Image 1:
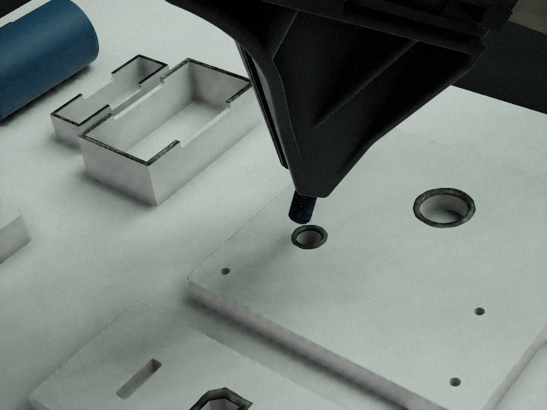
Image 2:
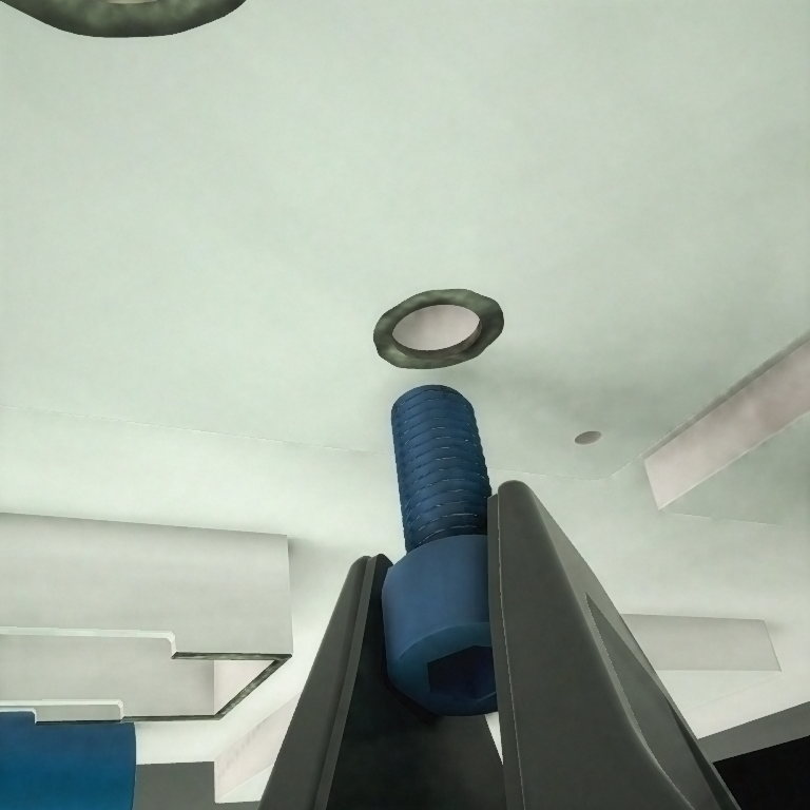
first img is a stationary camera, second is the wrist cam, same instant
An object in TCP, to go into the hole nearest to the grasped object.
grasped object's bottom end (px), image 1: [299, 217]
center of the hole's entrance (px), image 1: [308, 236]
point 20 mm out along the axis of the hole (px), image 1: [303, 192]
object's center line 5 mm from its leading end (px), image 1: [302, 206]
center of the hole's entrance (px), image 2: [436, 333]
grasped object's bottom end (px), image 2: [432, 415]
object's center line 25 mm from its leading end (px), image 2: [469, 635]
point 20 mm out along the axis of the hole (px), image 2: [469, 518]
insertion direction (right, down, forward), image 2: [-0.12, -0.85, 0.52]
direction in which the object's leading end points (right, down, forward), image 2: [-0.09, -0.65, 0.75]
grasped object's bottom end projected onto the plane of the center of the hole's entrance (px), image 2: [421, 351]
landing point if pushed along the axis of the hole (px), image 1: [301, 233]

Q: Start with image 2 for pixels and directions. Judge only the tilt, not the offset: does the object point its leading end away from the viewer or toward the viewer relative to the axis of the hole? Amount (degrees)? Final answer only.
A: away, 17.4°

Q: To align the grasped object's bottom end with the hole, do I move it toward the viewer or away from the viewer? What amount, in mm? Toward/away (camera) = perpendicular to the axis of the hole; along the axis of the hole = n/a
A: toward, 2.7 mm

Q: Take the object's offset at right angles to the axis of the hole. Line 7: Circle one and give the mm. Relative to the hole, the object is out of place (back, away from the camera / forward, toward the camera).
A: Back, away from the camera, 2.7 mm
